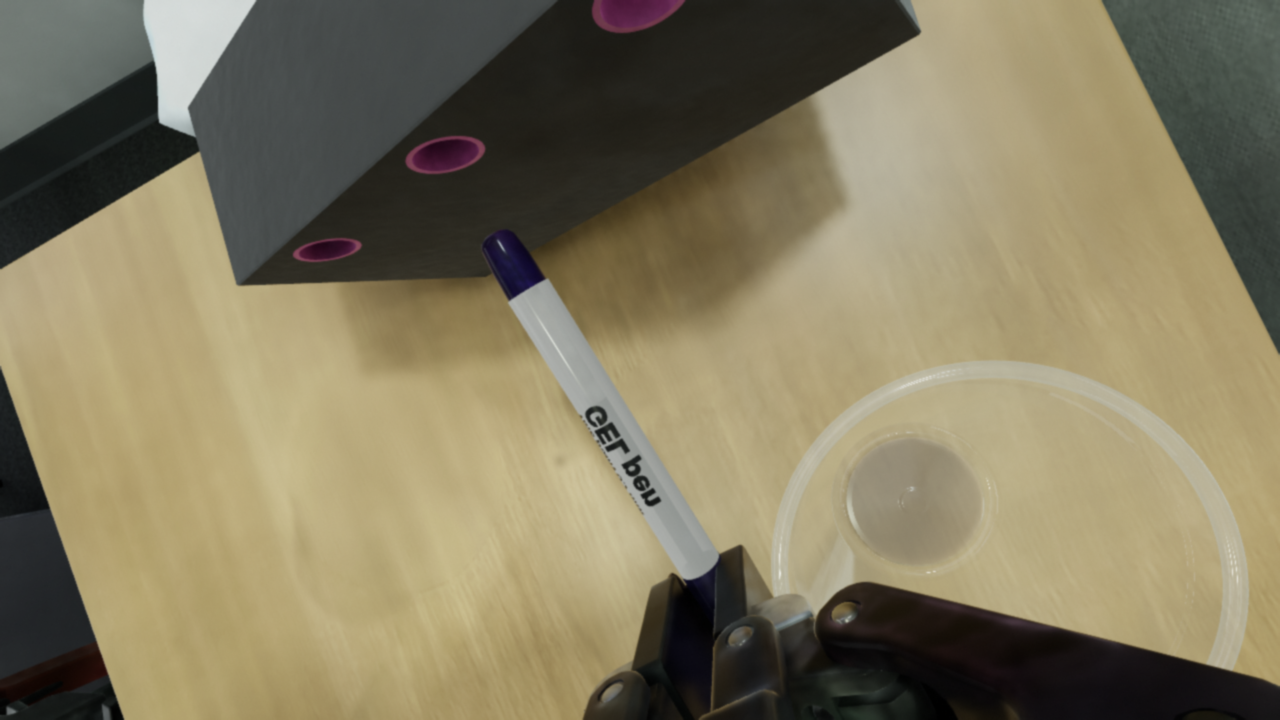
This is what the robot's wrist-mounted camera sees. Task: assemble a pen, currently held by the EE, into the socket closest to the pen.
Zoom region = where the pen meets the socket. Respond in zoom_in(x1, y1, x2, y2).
zoom_in(280, 70, 650, 440)
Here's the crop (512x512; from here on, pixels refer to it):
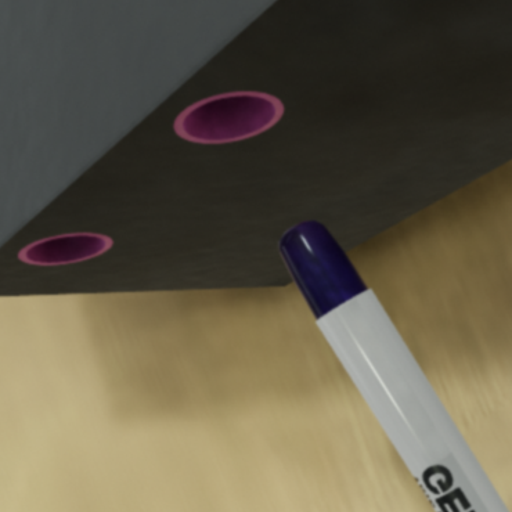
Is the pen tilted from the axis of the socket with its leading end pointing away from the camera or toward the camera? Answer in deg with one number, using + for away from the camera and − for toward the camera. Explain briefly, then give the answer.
If it were straight, the pen would be seen about 73° from end-on
It's seen about 81° from end-on
Its tail end leans 81 - 73 = 8° away from the camera, so its leading end points toward the camera
=> -8
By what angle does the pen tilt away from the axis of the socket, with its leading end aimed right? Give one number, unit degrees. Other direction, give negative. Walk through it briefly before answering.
Leading end at (294, 226)
30 mm back along its center line: (394, 387)
If it were straight, that would be at (347, 407)
The difference has a component of 51.0 px right
At about 6.29 px/mm, that's 51.0 / 6.29 = 8.1 mm
Its tail end leans asin(8.1 / 30) = 16° that way, so its leading end points left
=> -16
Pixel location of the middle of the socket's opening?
(229, 118)
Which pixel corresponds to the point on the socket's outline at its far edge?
(236, 137)
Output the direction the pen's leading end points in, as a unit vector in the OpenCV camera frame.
[-0.51, -0.85, -0.14]
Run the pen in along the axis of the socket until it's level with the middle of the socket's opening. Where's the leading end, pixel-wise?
(261, 116)
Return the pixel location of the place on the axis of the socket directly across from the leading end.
(263, 230)
